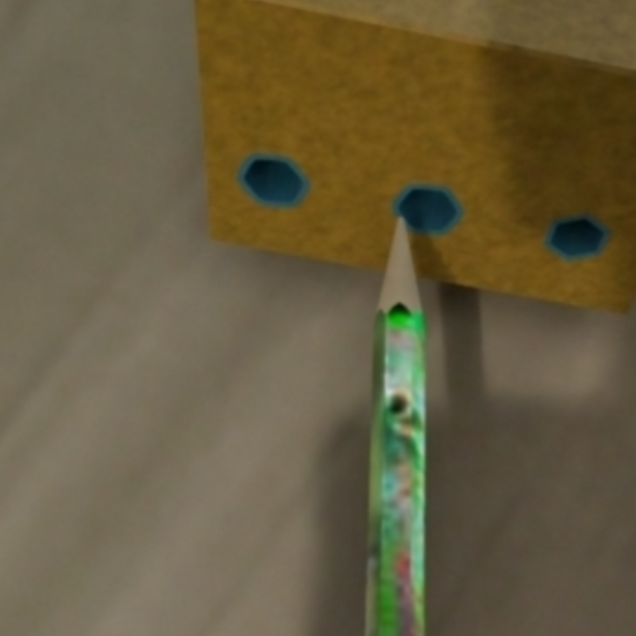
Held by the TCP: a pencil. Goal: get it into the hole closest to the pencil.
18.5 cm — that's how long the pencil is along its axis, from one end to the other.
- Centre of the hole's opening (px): (427, 210)
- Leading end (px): (400, 219)
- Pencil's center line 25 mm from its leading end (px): (398, 356)
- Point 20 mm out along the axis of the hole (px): (415, 307)
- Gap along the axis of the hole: 6.4 mm
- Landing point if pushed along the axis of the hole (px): (405, 188)
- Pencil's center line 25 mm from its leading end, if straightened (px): (382, 349)
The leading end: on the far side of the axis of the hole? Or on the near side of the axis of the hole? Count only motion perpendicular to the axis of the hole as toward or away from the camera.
Near side
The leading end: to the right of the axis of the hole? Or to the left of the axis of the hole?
Left
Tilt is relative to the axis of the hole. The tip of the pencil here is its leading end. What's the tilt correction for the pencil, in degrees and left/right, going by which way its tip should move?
6° right
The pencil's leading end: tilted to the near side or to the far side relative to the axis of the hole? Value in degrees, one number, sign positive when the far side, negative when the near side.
-3
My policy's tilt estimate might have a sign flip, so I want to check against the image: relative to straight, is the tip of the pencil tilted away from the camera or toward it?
The tip is tilted toward the camera.
